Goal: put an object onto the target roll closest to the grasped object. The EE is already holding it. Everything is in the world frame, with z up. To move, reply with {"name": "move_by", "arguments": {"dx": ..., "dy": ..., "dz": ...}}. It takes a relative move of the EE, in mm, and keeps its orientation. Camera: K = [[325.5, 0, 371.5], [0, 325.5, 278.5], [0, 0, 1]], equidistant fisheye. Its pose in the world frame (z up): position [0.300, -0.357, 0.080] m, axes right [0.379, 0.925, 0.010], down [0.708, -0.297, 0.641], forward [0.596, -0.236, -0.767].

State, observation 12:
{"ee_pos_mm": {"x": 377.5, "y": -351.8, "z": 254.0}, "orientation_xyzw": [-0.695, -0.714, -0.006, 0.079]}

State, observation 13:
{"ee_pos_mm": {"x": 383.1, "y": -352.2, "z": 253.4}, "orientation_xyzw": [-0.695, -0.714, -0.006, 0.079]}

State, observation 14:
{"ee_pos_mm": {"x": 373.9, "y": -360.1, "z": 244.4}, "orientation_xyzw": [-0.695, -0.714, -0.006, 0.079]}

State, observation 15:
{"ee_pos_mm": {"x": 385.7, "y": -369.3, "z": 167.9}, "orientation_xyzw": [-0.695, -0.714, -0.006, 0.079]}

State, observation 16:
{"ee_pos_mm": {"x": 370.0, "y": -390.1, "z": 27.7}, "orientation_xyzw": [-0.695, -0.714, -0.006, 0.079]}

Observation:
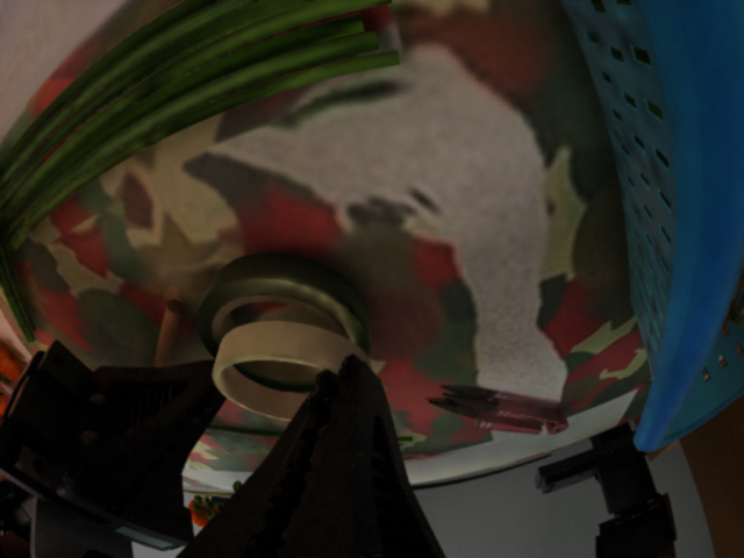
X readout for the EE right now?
370.0
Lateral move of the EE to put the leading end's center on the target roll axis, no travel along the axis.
{"name": "move_by", "arguments": {"dx": -1.0, "dy": -6.7, "dz": 0.0}}
